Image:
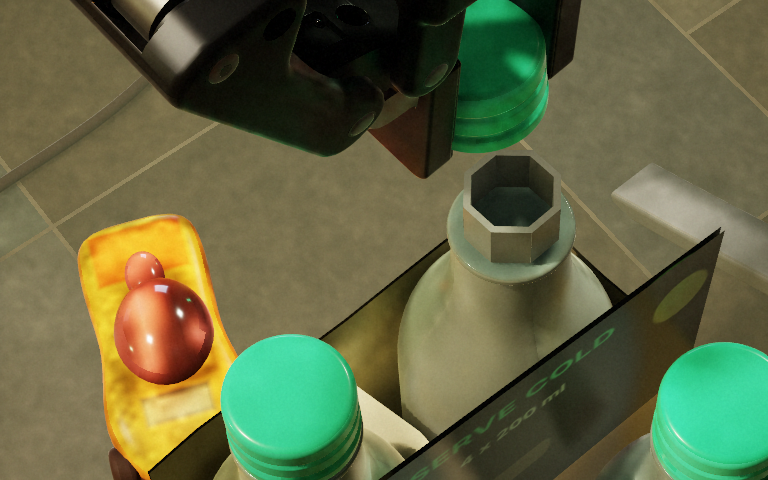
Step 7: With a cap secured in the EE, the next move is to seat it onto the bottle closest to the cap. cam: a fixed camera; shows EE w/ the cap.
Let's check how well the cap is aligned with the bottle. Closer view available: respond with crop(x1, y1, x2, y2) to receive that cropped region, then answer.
crop(260, 0, 570, 310)
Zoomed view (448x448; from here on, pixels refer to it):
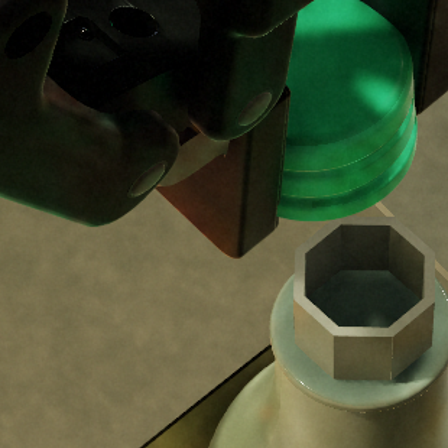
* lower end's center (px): x=316, y=142
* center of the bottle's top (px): x=365, y=275
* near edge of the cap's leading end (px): x=315, y=224
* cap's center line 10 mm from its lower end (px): x=311, y=93
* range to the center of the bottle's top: 39.8 cm
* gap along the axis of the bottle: 27.8 mm
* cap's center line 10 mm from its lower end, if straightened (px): x=316, y=97
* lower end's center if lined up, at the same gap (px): x=367, y=161
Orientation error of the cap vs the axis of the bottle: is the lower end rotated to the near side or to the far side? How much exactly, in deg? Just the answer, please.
4° to the near side
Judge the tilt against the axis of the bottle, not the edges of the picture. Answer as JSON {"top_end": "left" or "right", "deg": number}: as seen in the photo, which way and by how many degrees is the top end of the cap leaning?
{"top_end": "left", "deg": 3}
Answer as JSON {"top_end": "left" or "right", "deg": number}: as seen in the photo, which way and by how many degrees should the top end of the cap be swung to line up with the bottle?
{"top_end": "right", "deg": 3}
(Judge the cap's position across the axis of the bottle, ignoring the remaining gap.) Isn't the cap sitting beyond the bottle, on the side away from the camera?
Yes
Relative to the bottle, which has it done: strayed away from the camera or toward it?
away
